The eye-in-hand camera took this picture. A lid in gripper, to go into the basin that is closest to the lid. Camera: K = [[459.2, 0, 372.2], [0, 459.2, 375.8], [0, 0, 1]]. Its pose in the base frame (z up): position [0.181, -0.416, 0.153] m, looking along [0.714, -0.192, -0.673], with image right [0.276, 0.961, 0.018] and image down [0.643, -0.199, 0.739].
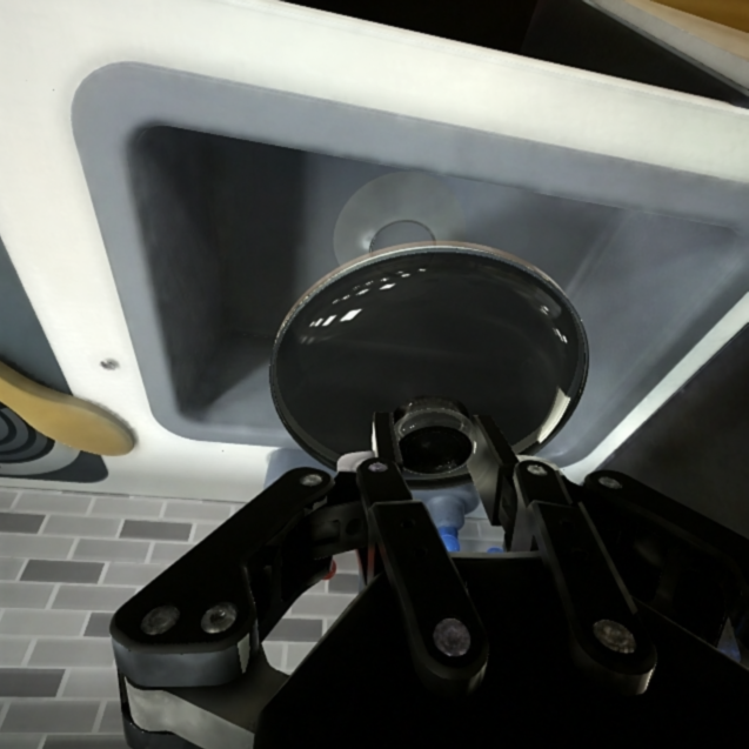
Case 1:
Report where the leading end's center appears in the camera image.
[425, 382]

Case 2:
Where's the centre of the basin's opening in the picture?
[419, 347]

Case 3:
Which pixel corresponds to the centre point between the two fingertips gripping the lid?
[429, 437]

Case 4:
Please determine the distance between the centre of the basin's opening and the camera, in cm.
21.2 cm

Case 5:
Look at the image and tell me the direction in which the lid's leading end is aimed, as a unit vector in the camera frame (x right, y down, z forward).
[0.00, -0.68, 0.74]

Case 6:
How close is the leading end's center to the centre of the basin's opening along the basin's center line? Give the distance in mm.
27.1 mm

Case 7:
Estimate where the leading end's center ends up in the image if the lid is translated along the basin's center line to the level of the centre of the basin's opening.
[419, 337]

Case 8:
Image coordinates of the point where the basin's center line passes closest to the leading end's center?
[425, 392]

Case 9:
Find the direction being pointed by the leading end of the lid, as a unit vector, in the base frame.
[0.09, -0.01, -1.00]

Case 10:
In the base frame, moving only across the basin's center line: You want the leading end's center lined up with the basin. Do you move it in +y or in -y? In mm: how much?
-y, 1.1 mm

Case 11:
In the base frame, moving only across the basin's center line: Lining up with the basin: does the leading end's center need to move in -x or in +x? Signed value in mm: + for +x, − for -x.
+6.2

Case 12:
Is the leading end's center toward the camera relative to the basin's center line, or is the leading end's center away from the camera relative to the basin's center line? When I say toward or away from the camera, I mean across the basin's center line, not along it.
toward

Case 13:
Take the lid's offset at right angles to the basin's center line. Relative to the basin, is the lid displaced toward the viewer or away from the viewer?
Toward the viewer

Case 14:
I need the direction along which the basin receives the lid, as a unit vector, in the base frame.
[0.00, 0.00, -1.00]

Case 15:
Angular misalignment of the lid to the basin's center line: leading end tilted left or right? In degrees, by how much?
0°

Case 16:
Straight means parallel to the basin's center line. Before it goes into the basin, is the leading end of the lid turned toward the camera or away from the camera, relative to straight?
away
